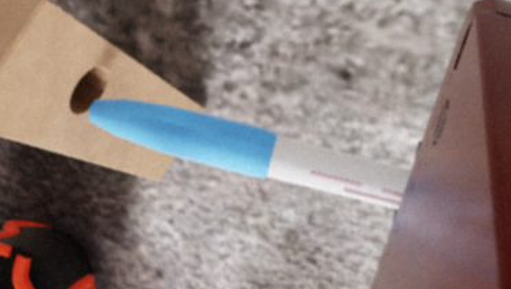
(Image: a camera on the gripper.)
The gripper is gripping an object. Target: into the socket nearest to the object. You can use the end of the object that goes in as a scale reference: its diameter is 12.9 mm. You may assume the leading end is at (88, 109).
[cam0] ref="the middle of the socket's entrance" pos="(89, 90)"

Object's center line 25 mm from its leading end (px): (184, 133)
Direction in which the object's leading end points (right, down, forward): [-0.96, -0.25, -0.12]
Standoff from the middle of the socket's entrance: 3.3 mm
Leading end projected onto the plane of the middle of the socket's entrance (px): (78, 103)
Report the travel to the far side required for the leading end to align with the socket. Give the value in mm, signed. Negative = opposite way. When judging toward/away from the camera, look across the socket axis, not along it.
1.0
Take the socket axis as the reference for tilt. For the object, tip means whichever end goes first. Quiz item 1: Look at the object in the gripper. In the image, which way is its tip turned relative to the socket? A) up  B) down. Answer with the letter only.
B
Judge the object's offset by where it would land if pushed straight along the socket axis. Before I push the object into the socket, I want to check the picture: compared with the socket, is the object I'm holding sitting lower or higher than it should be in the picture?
lower
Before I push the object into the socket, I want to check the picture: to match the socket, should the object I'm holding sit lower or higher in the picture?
higher
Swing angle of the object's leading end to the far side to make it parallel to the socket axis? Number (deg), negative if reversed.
10.4
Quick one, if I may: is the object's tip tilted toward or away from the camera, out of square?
Toward
